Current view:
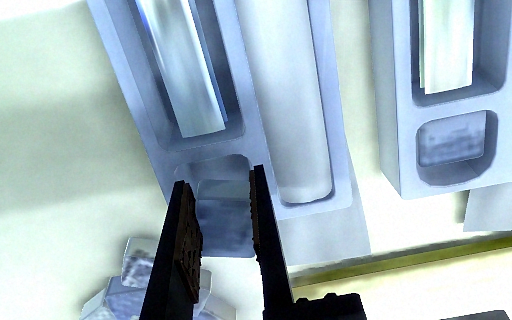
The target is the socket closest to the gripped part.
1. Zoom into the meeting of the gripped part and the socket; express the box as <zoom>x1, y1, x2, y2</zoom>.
<zoom>130, 120, 300, 290</zoom>
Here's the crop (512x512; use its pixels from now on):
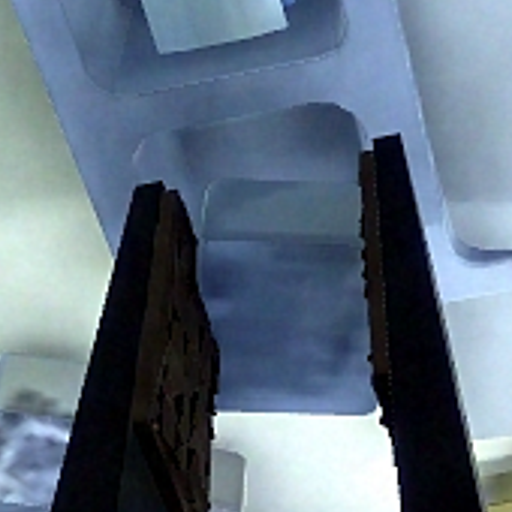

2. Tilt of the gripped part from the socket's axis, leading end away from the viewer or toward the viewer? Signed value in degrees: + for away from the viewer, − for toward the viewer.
+3

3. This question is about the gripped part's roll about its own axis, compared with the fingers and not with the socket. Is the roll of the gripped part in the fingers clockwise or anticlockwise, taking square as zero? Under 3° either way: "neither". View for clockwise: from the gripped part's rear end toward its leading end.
Clockwise

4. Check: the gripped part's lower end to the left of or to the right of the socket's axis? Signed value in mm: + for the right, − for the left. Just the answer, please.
+5

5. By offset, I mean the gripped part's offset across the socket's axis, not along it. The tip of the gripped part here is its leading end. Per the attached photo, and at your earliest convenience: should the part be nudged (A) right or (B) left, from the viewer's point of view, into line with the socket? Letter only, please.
B

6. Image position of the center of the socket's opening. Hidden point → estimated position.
(264, 210)

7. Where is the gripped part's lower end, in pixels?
(295, 263)

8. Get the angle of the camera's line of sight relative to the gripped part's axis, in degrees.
36°

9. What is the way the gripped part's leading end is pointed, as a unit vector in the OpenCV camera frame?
[-0.03, -0.49, 0.87]

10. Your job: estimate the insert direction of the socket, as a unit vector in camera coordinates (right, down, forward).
[-0.04, -0.54, 0.84]

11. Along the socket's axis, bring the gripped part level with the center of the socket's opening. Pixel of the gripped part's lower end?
(296, 210)

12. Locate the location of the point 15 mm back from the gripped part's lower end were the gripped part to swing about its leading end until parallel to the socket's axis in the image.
(294, 327)
